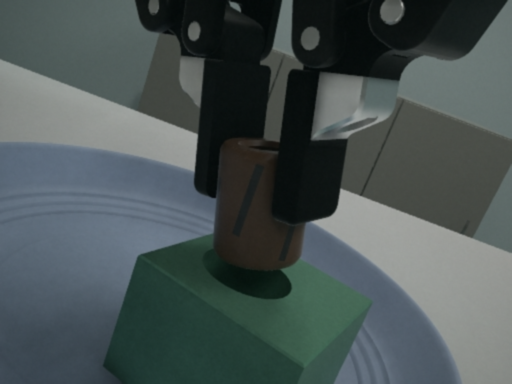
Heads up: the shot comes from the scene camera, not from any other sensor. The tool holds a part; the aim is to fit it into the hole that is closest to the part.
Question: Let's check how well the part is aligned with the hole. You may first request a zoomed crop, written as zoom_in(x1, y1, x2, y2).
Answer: zoom_in(130, 114, 400, 384)
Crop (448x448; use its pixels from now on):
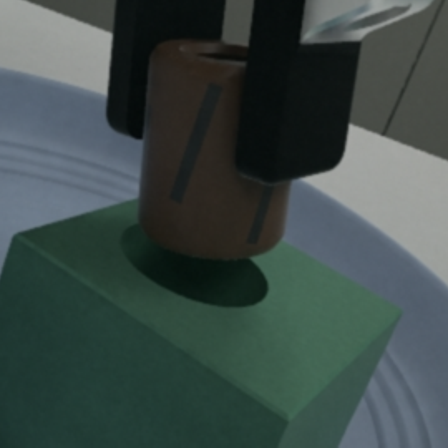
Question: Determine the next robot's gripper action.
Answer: Swing the part's upper end 14° right, pivoting on its lower end. Move the part 1.5 mm away from the camera. Then slide it straight in.
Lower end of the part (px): (210, 232)
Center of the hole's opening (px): (195, 261)
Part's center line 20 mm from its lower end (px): (221, 120)
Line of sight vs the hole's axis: 65°
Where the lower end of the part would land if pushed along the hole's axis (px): (196, 266)
